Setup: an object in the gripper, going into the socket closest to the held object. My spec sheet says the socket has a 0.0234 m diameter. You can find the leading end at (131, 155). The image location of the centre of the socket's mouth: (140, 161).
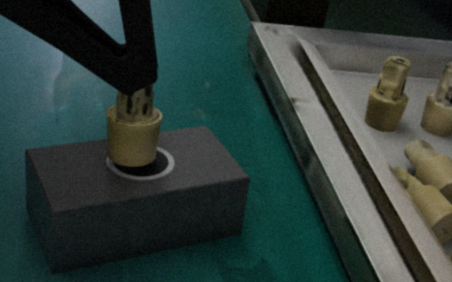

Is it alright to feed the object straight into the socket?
No. Swing the object's back end 5 degrees to the near side, pivoting on its leading end. Shift the object 4.0 mm right. Then guide it straight in.
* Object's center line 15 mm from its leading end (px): (133, 123)
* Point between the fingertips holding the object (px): (142, 82)
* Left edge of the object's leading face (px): (107, 154)
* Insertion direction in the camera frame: [-0.12, 0.87, 0.48]
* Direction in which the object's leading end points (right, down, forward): [-0.12, 0.91, 0.40]
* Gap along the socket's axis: 2.2 mm
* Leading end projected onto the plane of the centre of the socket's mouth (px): (131, 160)
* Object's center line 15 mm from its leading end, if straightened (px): (133, 124)
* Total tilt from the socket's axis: 5 degrees
